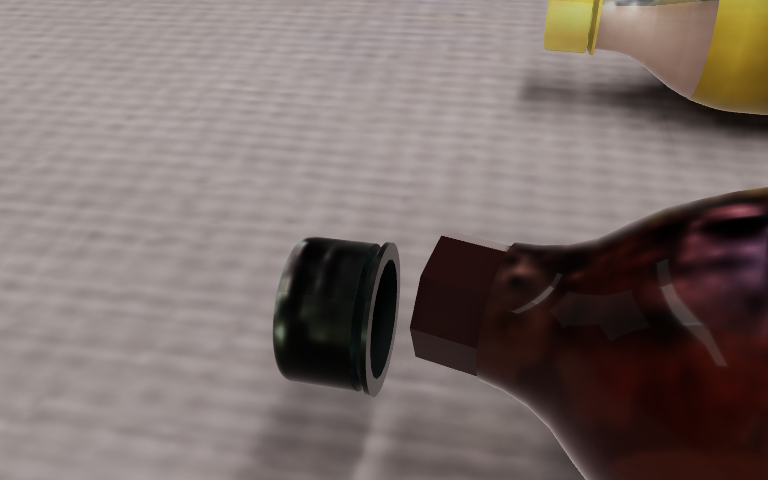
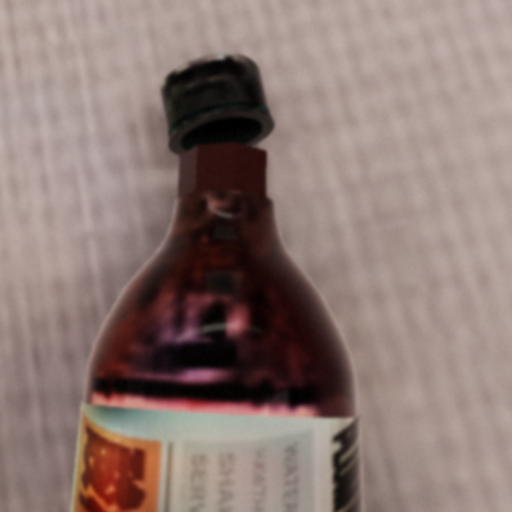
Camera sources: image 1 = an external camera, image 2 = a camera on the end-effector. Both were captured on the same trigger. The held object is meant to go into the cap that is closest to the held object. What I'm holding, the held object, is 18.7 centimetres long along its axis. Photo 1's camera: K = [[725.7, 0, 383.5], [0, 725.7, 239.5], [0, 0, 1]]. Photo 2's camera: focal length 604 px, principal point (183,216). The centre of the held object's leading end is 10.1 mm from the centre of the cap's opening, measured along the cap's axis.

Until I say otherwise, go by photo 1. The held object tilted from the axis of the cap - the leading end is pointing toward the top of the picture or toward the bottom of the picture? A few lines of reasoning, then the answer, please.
Leading end at (436,293)
50 mm back along its center line: (732,375)
If it were straight, that would be at (730,328)
The difference has a component of 45.7 px toward the bottom of the picture
At about 6.2 px/mm, that's 45.7 / 6.2 = 7.4 mm
Its rear end leans asin(7.4 / 50) = 9° that way, so its leading end points toward the top of the picture
=> Up

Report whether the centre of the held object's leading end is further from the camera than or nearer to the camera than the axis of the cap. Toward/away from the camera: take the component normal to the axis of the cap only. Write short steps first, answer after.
Photo 1: leading end at (436,293), cap at (384,318)
Photo 2: leading end at (226,159), cap at (221,136)
Let g be the gap along the axis, d the offset away from photo 1's camera, and s the offset downward in photo 1
s ≈ -5.8 mm
In photo 1 it looks 8.7 mm out along the axis: 0.98 g + 0.18 d = 8.7
In photo 2 it looks 0.0 mm across the axis (right is positive): 0.67 d - 0.74 s = 0.0
Solving: g = 10.1 mm, d = -6.4 mm
=> Nearer

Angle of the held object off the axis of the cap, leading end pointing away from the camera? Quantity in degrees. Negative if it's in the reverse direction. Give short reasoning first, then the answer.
If it were straight, the held object would be seen about 83° from end-on
It's seen about 73° from end-on
Its rear end leans 83 - 73 = 10° nearer to the camera, so its leading end points further from the camera
=> 10
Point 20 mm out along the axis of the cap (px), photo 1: (488,331)
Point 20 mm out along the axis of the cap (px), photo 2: (236,204)
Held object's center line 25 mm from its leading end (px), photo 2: (223,255)
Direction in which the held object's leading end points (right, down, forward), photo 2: [0.05, -0.96, 0.27]
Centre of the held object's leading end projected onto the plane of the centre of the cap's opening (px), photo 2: (218,123)
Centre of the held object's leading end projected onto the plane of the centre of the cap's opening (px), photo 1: (381,286)
